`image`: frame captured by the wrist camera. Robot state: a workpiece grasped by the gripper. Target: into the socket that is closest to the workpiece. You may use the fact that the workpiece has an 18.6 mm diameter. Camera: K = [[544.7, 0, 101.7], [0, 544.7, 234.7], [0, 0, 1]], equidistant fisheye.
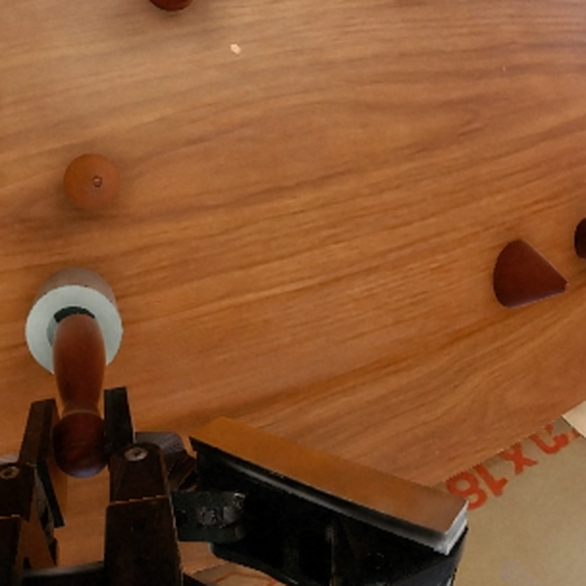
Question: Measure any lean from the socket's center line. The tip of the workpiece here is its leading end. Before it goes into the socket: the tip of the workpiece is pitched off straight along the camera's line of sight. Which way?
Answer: Toward the lens

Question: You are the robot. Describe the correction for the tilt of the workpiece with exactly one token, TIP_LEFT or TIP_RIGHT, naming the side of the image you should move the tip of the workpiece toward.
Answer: TIP_RIGHT

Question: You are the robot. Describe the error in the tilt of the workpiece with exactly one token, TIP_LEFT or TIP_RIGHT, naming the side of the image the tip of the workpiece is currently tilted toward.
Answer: TIP_LEFT

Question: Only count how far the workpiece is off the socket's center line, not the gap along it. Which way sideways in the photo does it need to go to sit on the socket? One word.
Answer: left

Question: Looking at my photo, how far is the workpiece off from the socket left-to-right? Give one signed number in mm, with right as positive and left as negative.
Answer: +1.7 mm

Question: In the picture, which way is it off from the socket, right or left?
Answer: right
